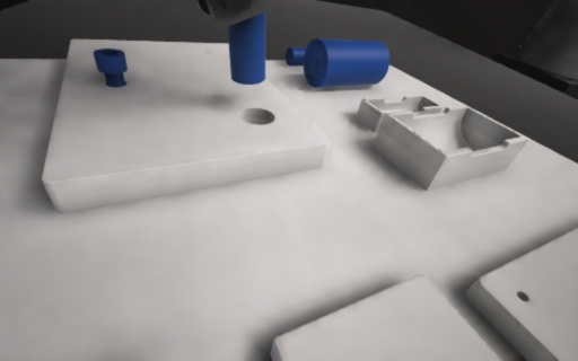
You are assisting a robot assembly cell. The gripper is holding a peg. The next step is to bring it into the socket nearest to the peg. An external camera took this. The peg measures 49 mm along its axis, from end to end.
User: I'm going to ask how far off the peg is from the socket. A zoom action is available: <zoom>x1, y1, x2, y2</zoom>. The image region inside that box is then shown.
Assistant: <zoom>180, 0, 360, 180</zoom>
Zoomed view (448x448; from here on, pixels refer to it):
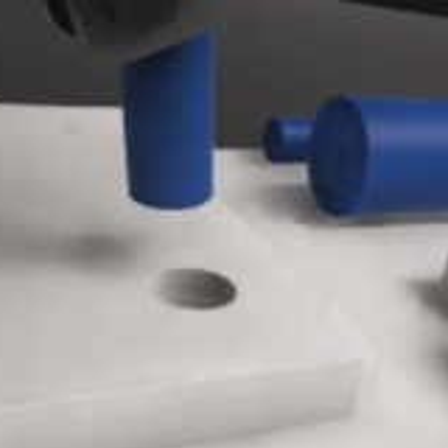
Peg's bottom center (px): (171, 195)
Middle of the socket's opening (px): (192, 287)
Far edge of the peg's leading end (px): (172, 182)
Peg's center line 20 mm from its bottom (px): (167, 82)
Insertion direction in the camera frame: [-0.15, 0.77, 0.62]
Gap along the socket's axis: 14 mm
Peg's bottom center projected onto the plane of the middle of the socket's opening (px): (166, 263)
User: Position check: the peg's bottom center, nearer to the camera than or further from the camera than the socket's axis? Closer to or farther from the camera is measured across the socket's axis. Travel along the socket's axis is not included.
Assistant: Further
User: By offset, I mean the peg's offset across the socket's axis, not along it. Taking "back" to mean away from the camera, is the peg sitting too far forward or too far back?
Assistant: too far back
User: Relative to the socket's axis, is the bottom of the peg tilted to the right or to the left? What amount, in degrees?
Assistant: Right, 6°
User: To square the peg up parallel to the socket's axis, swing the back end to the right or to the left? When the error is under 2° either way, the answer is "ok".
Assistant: Right
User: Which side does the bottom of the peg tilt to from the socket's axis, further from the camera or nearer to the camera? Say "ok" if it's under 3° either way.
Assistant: ok
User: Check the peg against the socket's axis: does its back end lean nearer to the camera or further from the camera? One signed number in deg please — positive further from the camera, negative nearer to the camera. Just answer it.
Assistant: +1
